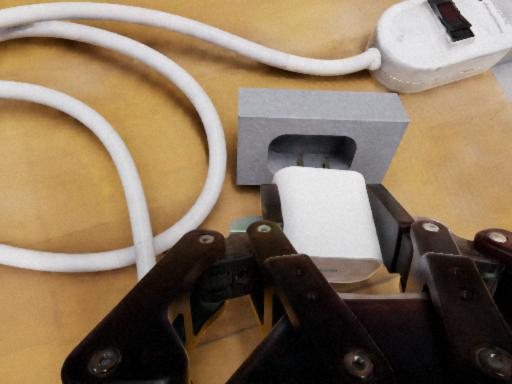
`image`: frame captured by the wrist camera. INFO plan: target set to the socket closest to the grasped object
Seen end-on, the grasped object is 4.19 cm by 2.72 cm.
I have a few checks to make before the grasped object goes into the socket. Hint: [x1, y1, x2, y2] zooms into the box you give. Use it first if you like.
[230, 120, 440, 330]
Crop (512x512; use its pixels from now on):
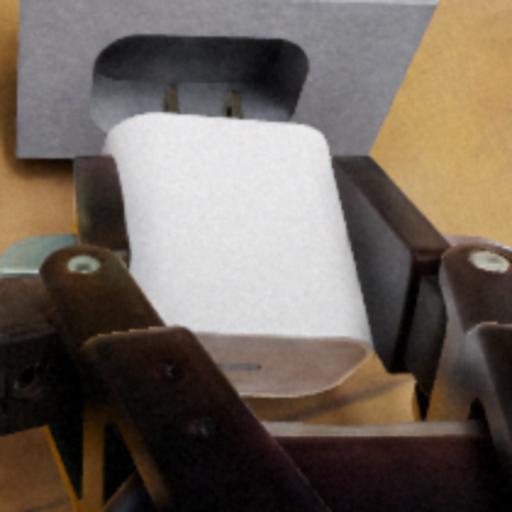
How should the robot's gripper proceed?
Swing the grasped object's back end 8 degrees toward the camera, pivoting on its leading end. Roll it 6 degrees counterclockwise, as seen from its back end. Shift the grasped object 0.6 mm toward the camera. Then guide it straight in.
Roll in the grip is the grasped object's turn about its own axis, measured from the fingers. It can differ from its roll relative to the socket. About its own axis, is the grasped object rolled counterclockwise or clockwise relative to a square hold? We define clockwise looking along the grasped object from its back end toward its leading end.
Clockwise
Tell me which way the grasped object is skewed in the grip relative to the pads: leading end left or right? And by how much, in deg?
0 degrees
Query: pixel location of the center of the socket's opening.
(197, 90)
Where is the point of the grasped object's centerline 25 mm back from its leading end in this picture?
(213, 199)
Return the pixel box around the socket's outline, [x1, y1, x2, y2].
[90, 34, 309, 139]
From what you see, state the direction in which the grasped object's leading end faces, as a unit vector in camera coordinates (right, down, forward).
[-0.02, -0.83, 0.55]
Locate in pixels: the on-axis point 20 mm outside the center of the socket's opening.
(210, 164)
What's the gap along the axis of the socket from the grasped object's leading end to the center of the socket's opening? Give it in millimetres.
0.4 mm
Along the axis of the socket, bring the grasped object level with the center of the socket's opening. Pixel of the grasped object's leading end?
(199, 92)
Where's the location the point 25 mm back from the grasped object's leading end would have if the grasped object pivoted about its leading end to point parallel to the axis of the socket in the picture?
(216, 187)
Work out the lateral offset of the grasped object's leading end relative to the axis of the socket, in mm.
0.7 mm
